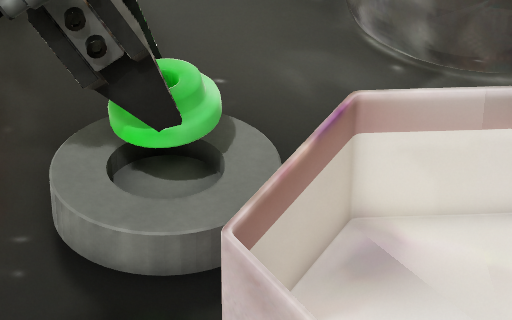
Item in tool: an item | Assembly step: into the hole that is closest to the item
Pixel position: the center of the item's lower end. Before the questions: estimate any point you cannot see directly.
[166, 116]

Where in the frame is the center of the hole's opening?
[165, 165]

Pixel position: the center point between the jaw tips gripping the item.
[170, 98]

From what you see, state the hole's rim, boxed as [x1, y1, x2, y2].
[106, 133, 225, 199]

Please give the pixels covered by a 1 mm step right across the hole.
3.4

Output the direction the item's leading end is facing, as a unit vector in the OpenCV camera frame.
[0.06, 0.80, 0.59]

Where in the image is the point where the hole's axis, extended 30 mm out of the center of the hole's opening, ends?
[162, 76]

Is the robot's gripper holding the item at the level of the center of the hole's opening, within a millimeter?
No

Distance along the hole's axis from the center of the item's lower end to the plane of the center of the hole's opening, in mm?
14.0 mm

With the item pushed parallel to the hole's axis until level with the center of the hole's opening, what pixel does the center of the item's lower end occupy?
[167, 156]

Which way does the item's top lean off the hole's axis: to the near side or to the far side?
Near side

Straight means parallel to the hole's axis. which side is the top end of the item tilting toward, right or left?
left

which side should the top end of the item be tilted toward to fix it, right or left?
right

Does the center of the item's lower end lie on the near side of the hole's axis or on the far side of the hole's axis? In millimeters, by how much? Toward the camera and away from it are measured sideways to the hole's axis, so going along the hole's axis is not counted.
Far side, 4.8 mm
